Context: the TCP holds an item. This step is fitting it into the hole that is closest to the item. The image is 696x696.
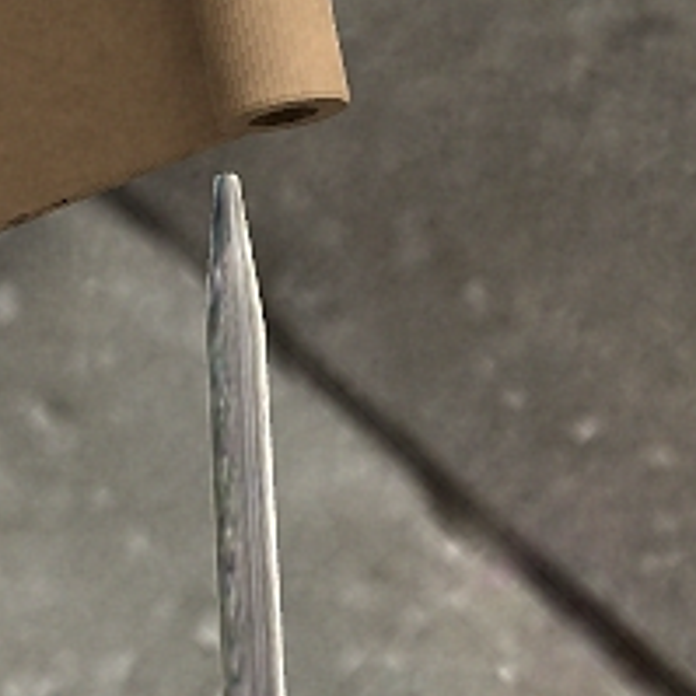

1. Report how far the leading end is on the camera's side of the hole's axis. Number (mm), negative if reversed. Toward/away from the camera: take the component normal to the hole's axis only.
-0.1
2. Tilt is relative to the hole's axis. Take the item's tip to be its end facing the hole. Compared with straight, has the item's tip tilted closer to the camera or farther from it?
Farther from the camera.
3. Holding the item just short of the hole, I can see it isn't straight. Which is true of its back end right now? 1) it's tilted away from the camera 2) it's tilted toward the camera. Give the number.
2
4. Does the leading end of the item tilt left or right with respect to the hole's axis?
Right
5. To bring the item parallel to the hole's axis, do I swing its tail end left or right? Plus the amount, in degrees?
7 deg right
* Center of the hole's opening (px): (284, 116)
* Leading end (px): (226, 178)
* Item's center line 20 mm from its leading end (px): (237, 391)
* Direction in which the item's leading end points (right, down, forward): [-0.05, -0.96, 0.28]
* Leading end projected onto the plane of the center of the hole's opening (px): (217, 129)
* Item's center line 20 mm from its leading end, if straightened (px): (269, 399)
